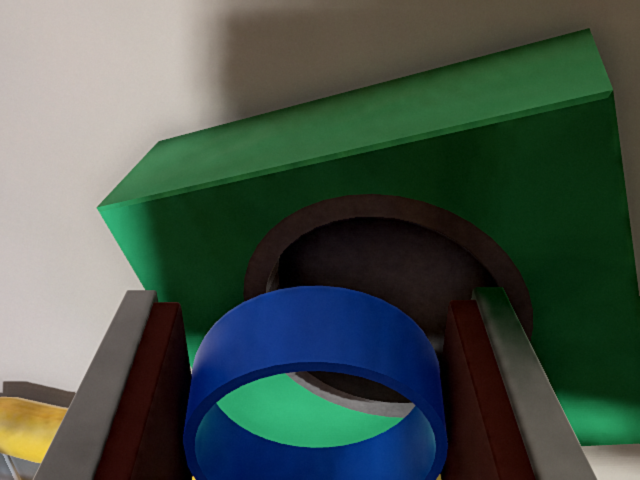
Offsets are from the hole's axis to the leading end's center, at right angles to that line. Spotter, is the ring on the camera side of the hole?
No
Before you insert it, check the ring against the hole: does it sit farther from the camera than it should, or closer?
Farther
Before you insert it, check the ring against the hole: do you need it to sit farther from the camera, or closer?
Closer
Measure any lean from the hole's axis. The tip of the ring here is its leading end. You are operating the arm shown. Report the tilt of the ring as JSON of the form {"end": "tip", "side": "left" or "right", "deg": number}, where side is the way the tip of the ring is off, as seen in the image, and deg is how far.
{"end": "tip", "side": "left", "deg": 12}
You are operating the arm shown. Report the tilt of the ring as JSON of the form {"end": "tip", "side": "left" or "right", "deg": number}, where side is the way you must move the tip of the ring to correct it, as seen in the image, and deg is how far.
{"end": "tip", "side": "right", "deg": 12}
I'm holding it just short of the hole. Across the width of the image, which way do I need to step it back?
To the right.
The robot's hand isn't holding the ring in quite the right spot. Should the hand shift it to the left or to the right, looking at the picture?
It should shift it to the right.
